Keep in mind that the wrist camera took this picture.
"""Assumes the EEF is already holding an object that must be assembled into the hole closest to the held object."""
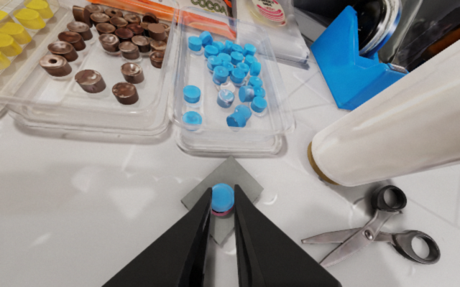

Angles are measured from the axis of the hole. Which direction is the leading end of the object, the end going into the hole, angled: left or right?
right
